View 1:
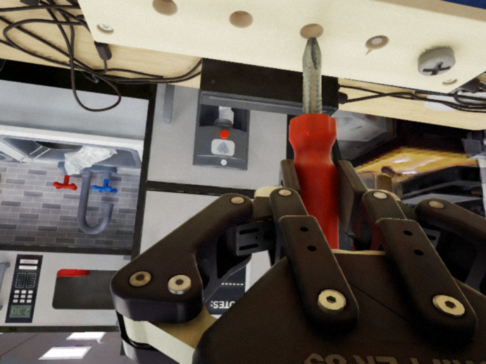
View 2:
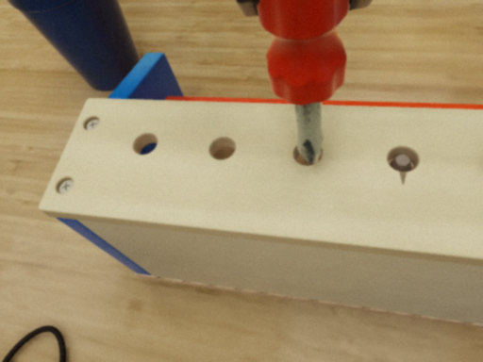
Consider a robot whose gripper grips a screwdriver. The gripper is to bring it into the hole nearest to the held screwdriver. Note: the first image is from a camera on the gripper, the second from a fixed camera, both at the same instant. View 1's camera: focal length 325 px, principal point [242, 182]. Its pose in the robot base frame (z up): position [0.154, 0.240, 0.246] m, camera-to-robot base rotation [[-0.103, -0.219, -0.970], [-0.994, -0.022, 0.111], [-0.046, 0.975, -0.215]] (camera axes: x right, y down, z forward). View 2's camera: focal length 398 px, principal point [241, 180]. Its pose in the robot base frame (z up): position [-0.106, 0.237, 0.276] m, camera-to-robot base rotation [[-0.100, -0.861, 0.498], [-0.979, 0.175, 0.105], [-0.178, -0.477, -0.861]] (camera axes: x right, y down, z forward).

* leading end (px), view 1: [312, 38]
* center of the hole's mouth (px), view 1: [311, 31]
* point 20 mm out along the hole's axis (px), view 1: [311, 63]
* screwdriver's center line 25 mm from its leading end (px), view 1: [312, 77]
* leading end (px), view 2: [311, 160]
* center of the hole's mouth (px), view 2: [307, 153]
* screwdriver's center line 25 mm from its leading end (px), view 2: [309, 125]
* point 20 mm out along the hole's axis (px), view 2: [306, 126]
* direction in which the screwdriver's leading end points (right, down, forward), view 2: [0.18, 0.49, 0.85]
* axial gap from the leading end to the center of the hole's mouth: 1 mm
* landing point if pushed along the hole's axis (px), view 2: [311, 161]
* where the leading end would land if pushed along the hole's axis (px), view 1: [312, 37]
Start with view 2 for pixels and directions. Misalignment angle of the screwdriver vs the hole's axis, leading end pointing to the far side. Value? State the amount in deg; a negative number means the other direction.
-1
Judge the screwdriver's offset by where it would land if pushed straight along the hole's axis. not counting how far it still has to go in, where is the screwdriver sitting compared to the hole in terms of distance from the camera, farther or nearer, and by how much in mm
nearer, 4 mm
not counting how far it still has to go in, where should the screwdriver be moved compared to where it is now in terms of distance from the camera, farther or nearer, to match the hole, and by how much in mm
farther, 4 mm
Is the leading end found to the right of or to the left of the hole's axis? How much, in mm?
right, 1 mm
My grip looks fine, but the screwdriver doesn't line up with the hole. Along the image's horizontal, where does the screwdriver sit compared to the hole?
To the right of it.
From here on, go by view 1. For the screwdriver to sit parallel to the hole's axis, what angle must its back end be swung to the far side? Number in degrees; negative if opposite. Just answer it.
1
